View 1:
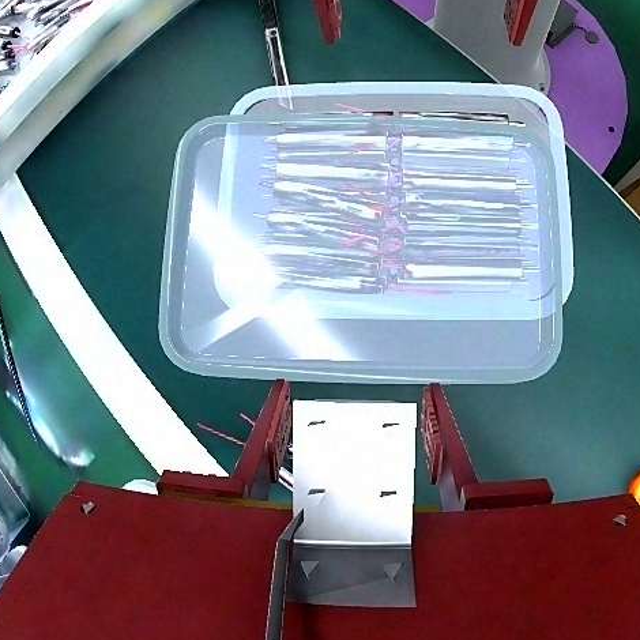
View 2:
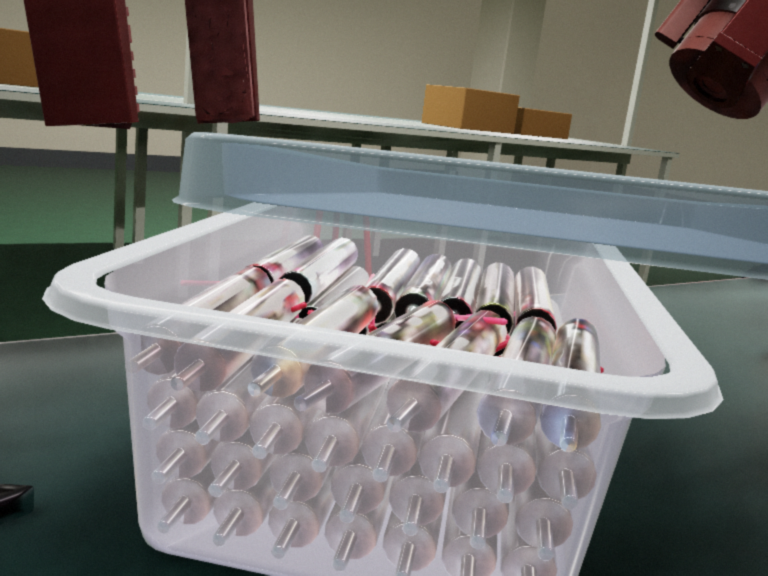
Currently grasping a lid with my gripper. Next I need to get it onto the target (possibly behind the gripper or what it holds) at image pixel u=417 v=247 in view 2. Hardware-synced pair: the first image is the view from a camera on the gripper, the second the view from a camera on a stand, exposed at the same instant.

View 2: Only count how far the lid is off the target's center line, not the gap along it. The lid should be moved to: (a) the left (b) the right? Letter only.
a
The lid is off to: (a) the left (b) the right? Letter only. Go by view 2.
b
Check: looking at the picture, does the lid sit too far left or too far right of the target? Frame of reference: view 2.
Too far right
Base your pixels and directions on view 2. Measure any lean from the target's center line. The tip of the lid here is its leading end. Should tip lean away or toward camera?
away
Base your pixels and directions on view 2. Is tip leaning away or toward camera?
toward
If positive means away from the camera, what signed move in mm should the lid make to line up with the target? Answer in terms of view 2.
+13.0 mm
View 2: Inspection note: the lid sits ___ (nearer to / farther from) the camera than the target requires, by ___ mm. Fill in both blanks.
Nearer to, 13.0 mm
